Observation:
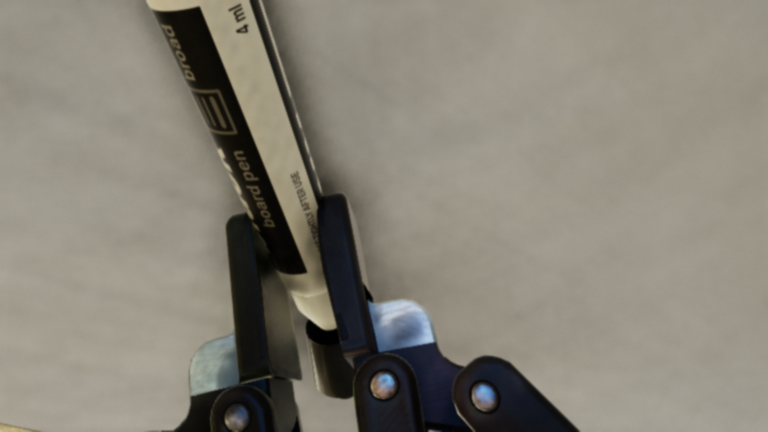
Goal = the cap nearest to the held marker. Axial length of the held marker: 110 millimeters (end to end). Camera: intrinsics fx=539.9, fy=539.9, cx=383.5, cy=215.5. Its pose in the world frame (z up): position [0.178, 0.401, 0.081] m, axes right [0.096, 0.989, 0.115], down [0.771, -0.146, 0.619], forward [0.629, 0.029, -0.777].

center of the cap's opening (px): [331, 325]
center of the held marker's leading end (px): [331, 318]
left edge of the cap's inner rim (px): [306, 332]
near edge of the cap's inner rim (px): [335, 345]
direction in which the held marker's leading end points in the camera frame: [0.17, 0.73, 0.66]
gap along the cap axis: 3.4 mm
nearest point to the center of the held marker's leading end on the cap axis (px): [329, 317]
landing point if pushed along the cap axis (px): [332, 326]
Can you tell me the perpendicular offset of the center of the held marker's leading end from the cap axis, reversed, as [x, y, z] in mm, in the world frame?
[0.0, -0.5, -0.4]
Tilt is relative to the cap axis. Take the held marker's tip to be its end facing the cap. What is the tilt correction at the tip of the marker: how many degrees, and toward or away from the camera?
2° toward the camera
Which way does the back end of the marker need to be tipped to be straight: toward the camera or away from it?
The back end needs to be tipped away from the camera.
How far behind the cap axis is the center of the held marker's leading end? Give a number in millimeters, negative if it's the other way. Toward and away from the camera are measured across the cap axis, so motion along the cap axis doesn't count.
-0.4
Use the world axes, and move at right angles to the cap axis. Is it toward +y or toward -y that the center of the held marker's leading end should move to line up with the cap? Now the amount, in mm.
-y, 0.5 mm
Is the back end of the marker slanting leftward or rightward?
It slants leftward.
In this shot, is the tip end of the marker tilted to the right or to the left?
It's tilted to the right.
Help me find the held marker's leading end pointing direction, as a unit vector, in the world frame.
[1.00, 0.08, -0.04]
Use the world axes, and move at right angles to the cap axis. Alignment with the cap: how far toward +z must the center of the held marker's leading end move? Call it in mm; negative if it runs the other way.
-0.4
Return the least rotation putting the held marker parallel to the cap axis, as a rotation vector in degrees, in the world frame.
[0, -2, -5]
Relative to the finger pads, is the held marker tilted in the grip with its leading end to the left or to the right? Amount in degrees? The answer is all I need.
left, 1°
